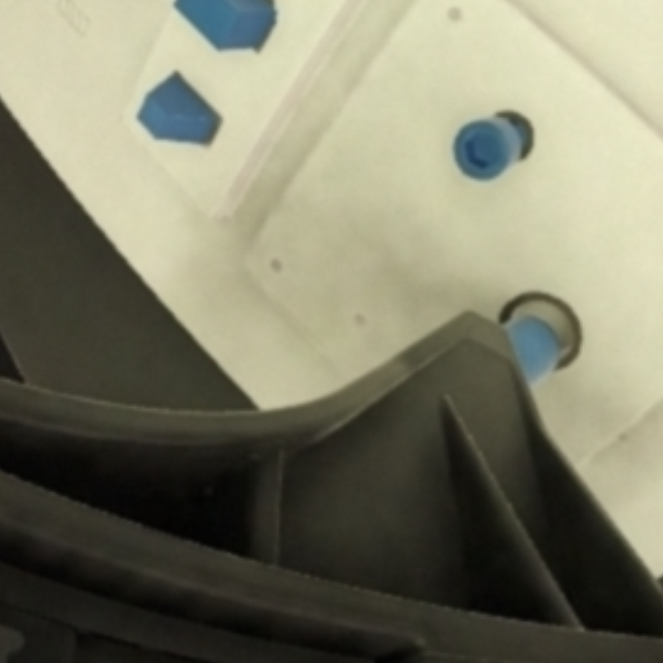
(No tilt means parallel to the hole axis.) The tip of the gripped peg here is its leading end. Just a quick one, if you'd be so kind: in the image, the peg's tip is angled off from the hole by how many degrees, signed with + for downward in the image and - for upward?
+8°
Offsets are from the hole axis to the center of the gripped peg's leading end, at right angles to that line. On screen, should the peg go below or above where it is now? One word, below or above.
above
